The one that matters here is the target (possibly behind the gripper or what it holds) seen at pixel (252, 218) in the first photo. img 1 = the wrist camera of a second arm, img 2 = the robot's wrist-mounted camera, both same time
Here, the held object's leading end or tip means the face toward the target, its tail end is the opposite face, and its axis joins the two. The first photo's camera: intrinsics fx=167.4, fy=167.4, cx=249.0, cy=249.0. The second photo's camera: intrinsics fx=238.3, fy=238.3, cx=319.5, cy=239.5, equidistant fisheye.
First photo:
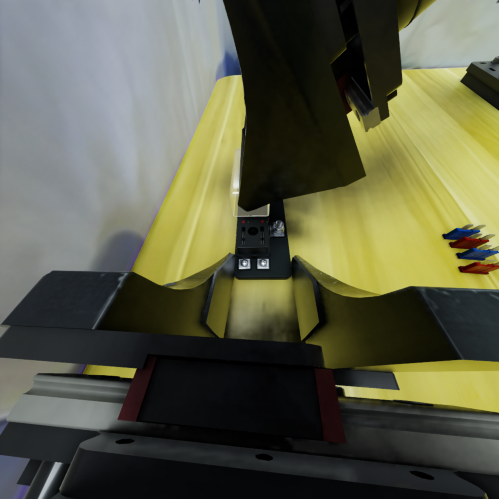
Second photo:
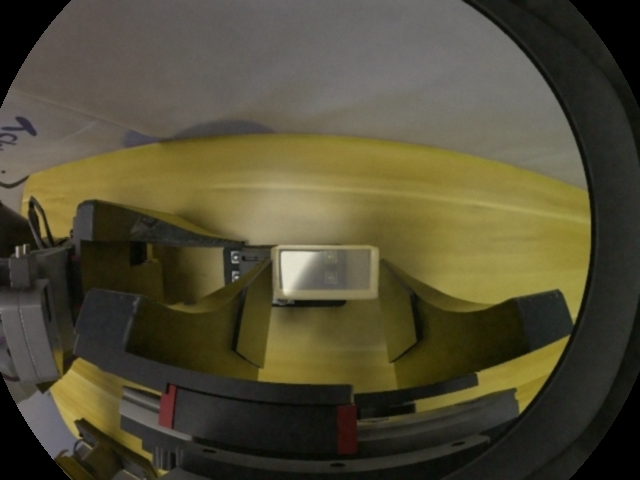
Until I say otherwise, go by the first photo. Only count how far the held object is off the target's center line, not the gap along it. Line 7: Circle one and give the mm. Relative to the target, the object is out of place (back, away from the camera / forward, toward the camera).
Back, away from the camera, 33 mm
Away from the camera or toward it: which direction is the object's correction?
Toward the camera.
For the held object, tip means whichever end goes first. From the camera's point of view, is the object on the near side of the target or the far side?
The far side.
